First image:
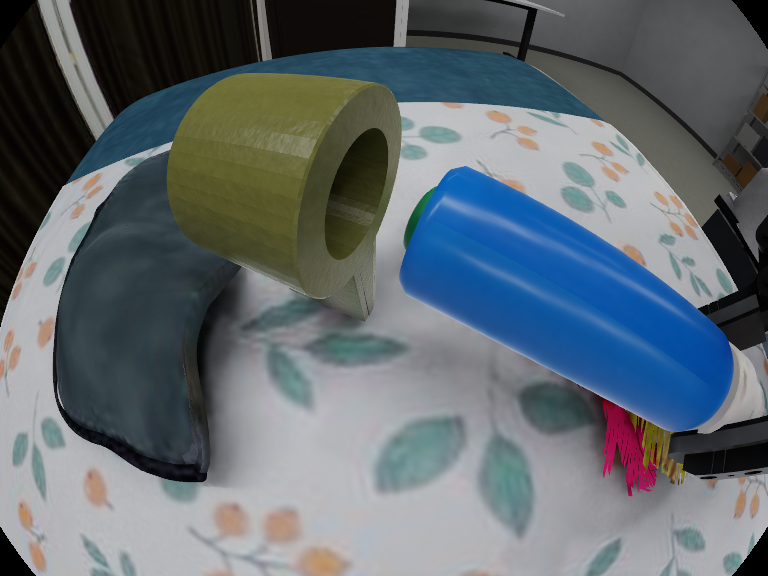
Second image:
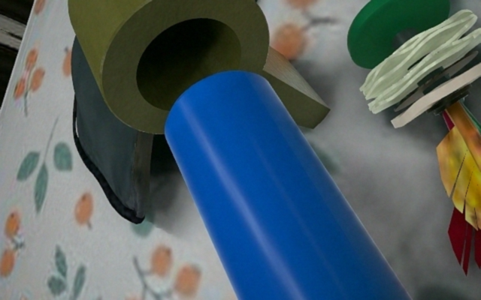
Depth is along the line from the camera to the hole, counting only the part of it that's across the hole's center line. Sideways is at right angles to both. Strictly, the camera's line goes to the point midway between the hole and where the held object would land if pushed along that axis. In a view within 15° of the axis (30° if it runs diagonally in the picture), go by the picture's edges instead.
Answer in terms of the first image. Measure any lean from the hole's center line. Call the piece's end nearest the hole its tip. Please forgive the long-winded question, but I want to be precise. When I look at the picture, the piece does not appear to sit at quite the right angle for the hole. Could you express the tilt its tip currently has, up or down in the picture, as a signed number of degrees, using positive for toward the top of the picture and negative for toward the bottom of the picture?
+6°

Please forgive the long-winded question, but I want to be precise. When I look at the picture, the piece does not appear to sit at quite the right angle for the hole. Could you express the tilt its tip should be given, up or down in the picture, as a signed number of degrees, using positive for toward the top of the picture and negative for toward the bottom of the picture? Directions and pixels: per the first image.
-6°

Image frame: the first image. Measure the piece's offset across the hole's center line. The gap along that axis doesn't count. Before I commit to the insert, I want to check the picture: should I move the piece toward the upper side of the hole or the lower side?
Move it toward the upper side in the picture.

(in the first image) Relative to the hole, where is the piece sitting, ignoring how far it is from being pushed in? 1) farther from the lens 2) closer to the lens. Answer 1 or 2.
1
